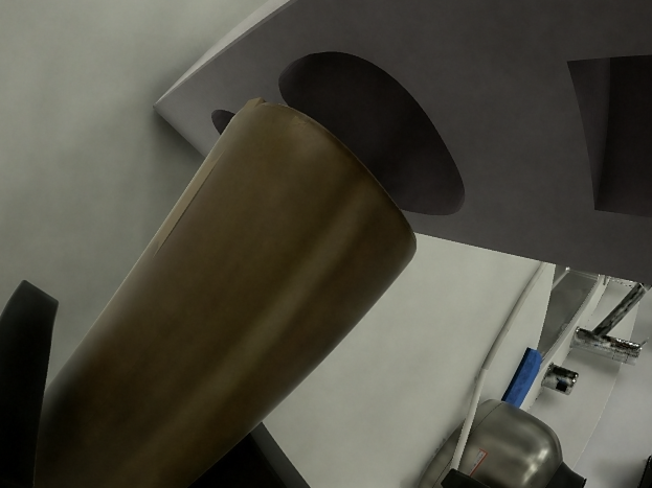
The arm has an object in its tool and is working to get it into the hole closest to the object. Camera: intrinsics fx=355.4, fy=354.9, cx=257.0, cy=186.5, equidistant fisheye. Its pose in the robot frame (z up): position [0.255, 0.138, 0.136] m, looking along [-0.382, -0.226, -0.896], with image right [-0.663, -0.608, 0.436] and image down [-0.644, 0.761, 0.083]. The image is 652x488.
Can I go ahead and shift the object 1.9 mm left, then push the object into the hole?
Not yet. That move goes the wrong way. Swing the object's back end 5° to the near side, pivoting on its leading end. Move the object 1.9 mm right. Then push it straight in.
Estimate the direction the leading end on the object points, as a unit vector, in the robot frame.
[0.02, -1.00, 0.09]
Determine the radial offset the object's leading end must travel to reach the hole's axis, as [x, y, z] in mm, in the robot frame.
[-1.6, 0.0, 0.9]
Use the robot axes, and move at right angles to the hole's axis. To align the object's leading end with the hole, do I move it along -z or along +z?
+z
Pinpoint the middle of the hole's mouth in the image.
(370, 145)
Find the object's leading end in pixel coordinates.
(333, 176)
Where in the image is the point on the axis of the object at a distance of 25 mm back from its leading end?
(227, 309)
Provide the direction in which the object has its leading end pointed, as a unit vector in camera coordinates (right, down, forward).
[0.63, -0.77, 0.14]
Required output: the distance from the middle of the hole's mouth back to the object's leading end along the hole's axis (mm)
8.1 mm
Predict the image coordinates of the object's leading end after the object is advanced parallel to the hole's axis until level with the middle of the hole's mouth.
(361, 138)
